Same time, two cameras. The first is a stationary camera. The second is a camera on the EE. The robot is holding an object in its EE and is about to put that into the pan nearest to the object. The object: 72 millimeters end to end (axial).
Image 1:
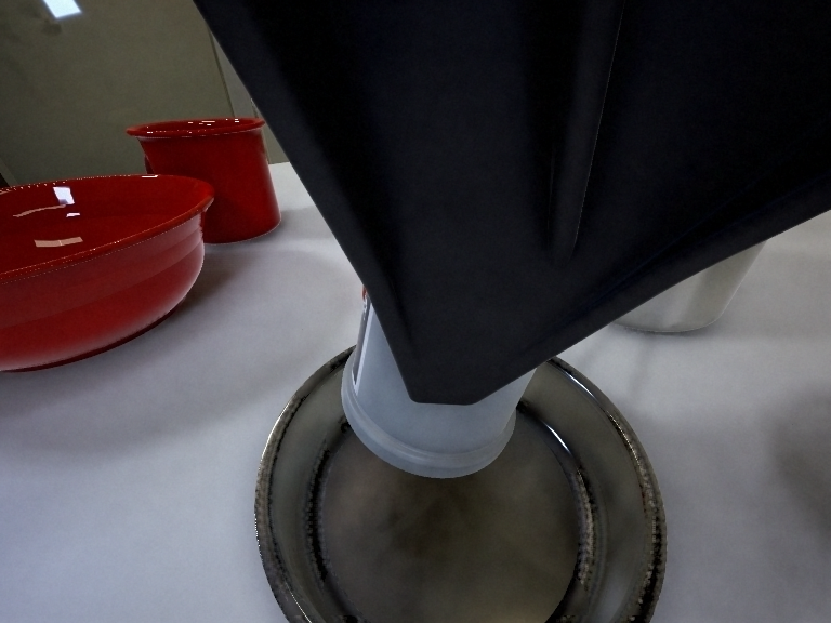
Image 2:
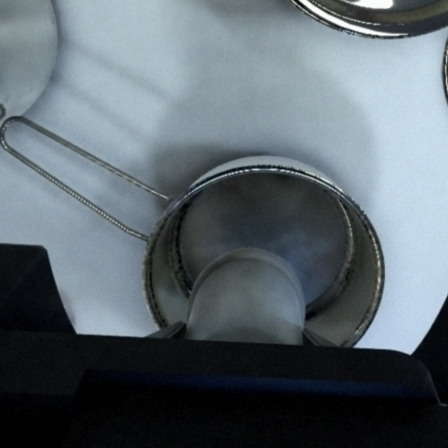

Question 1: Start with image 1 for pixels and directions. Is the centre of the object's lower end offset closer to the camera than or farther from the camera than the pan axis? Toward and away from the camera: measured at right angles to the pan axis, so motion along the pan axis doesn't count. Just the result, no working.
farther
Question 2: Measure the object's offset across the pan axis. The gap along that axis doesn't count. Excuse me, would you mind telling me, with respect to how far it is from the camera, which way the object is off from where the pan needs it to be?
Too far from the camera
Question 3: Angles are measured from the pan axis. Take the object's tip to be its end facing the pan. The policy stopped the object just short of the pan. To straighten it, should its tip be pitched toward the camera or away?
Its tip should be pitched toward the camera.
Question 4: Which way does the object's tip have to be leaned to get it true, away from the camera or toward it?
Toward
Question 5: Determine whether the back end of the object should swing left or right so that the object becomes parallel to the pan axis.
left
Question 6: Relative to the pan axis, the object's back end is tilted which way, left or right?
right
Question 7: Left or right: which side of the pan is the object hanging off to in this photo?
left
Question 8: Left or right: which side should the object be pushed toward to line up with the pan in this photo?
right
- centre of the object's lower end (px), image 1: (426, 397)
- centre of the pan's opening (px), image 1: (450, 434)
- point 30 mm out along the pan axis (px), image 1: (455, 350)
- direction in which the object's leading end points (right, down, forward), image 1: [-0.19, 0.78, 0.60]
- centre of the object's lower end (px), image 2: (246, 306)
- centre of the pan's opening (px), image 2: (264, 280)
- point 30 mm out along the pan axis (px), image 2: (263, 337)
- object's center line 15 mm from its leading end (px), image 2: (245, 327)
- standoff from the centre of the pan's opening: 6 mm
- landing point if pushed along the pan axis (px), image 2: (247, 295)
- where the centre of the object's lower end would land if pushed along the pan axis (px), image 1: (426, 411)
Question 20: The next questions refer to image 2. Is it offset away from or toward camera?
Away
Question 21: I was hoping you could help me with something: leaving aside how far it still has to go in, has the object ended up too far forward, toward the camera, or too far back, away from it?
back
